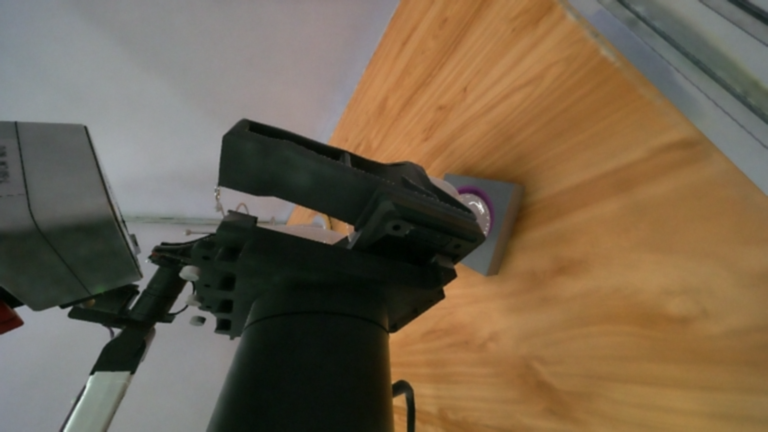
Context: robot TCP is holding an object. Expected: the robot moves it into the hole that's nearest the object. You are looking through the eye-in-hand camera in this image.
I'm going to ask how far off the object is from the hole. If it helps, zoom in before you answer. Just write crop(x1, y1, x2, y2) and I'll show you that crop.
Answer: crop(400, 120, 550, 270)
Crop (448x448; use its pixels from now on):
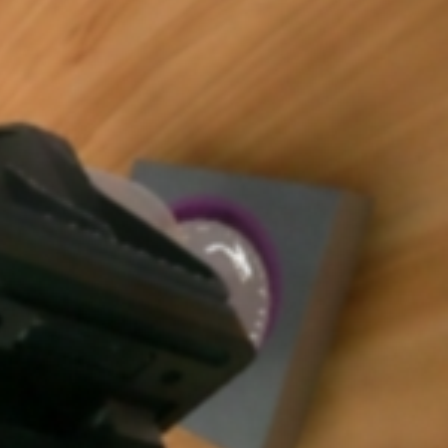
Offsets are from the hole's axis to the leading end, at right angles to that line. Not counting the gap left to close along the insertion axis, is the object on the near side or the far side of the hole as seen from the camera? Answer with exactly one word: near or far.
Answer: near
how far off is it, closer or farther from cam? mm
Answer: closer, 12.3 mm
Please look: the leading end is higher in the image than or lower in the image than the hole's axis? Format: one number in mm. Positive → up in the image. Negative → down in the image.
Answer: -5.8
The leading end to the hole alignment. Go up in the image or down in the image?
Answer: up
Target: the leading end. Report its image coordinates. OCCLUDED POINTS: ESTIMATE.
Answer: [193, 305]
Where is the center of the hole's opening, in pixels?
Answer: [191, 288]
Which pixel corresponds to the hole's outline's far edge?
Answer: [126, 284]
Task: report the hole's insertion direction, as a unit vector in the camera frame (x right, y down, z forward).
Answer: [0.82, 0.06, 0.56]
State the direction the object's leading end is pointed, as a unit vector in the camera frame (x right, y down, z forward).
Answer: [0.84, 0.11, 0.54]
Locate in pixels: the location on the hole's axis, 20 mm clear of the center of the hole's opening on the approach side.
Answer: [155, 285]
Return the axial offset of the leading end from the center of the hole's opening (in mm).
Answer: 15.2 mm
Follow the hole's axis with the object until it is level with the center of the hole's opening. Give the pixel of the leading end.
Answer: [220, 307]
